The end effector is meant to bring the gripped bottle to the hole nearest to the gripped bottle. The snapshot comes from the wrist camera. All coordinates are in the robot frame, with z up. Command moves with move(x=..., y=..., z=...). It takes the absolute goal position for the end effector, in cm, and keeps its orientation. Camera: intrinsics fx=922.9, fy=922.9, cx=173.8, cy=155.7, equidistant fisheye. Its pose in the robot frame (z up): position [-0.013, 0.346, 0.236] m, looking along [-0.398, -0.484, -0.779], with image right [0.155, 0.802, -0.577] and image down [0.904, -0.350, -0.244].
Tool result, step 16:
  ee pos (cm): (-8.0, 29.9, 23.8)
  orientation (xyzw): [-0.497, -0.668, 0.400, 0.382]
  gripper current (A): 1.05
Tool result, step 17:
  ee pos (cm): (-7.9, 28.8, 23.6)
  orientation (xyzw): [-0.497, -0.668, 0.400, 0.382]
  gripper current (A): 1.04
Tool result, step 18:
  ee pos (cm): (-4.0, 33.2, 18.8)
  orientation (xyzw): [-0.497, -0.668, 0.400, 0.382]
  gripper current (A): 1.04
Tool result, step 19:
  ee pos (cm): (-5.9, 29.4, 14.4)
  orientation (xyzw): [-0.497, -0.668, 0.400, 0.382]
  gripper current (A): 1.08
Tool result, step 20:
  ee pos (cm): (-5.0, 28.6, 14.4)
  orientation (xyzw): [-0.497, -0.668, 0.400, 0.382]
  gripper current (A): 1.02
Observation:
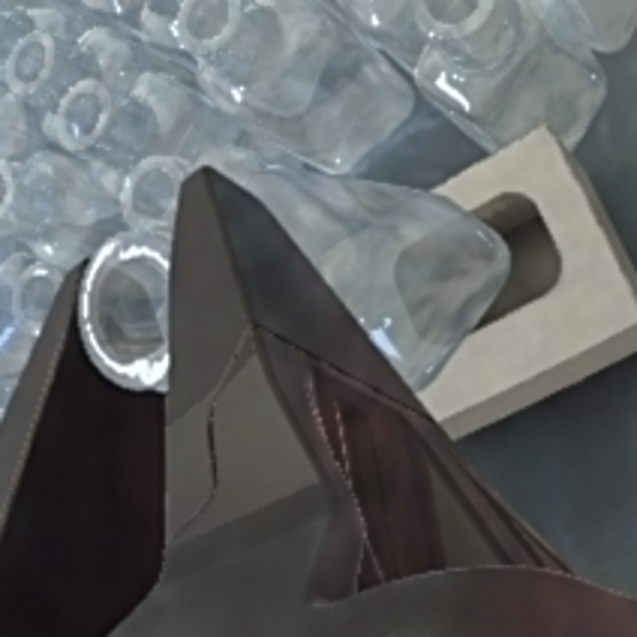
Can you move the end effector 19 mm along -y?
move(x=-5.0, y=26.7, z=14.4)
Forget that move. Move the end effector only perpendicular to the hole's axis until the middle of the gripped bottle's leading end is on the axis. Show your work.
Now at (-5.0, 28.6, 14.4)
Move by (-0.9, 0.3, 0.0)
x: -5.0 - 0.9 = -5.9
y: 28.6 + 0.3 = 28.9
z: 14.4 + 0.0 = 14.4
So: move(x=-5.9, y=28.9, z=14.4)
